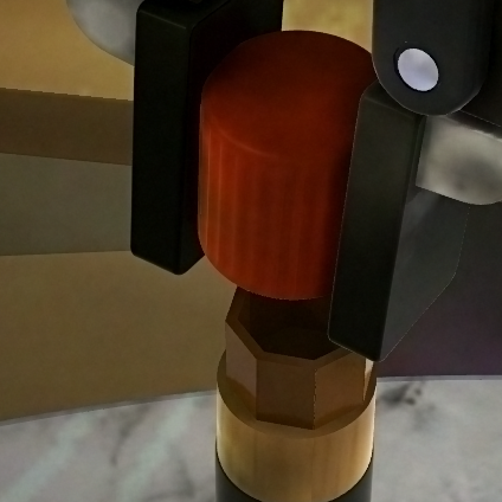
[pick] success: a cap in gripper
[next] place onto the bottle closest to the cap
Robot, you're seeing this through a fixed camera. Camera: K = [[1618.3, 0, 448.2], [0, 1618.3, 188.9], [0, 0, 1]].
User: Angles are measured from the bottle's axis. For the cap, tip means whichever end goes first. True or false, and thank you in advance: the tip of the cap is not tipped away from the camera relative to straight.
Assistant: False
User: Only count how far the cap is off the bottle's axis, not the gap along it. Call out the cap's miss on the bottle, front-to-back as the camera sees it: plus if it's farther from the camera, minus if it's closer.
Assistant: +5.0 mm
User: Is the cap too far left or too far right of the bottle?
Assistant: left
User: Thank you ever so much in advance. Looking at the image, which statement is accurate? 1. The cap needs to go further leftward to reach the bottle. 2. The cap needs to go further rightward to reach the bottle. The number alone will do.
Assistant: 2
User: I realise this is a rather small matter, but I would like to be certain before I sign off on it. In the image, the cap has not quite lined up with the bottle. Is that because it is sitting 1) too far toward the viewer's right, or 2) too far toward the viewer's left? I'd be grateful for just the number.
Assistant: 2
